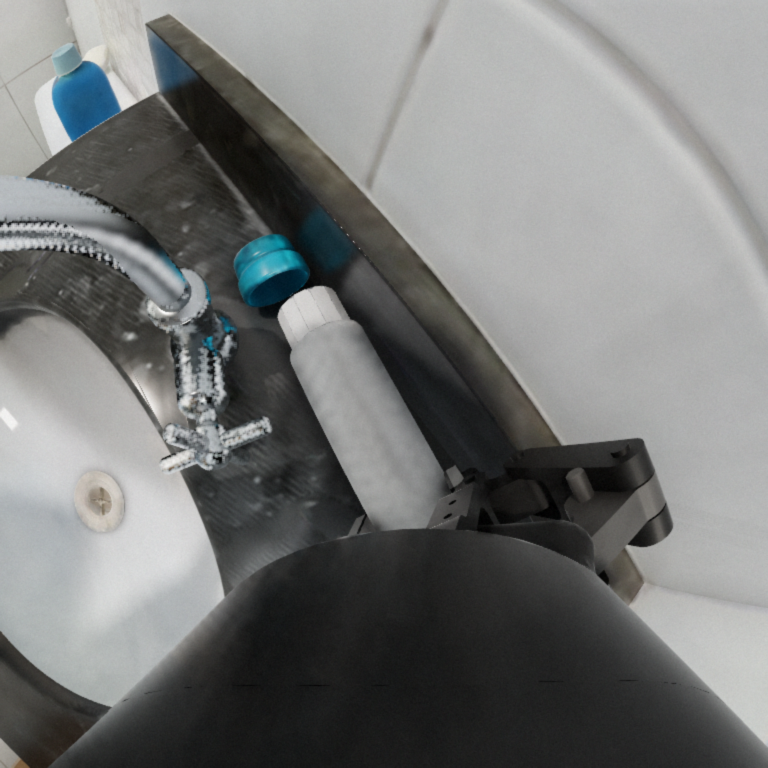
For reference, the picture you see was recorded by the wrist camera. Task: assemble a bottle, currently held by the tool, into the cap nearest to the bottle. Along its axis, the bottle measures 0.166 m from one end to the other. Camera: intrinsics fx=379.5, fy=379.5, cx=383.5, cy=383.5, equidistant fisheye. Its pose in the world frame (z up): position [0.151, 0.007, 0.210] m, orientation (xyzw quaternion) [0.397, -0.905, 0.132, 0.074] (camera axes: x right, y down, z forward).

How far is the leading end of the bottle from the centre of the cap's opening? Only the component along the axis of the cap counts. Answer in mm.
17 mm
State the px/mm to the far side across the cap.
0.7
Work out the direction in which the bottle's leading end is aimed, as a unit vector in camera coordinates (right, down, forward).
[-0.47, -0.85, 0.25]
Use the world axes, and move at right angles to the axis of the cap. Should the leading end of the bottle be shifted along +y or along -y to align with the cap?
+y
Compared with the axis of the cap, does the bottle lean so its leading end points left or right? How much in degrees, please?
Right, 1°
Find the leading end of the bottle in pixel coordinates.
(306, 306)
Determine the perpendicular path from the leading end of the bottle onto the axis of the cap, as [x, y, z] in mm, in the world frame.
[2.3, 8.7, -1.6]
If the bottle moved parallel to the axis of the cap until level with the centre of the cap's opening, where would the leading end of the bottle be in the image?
(293, 280)
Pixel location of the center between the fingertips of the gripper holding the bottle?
(416, 513)
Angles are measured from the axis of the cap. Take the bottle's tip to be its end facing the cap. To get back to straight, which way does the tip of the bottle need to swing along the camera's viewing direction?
Toward the camera
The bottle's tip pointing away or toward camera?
away
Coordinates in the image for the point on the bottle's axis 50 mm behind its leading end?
(348, 387)
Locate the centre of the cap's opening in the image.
(278, 288)
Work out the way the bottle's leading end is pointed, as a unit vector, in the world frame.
[0.94, -0.29, -0.20]
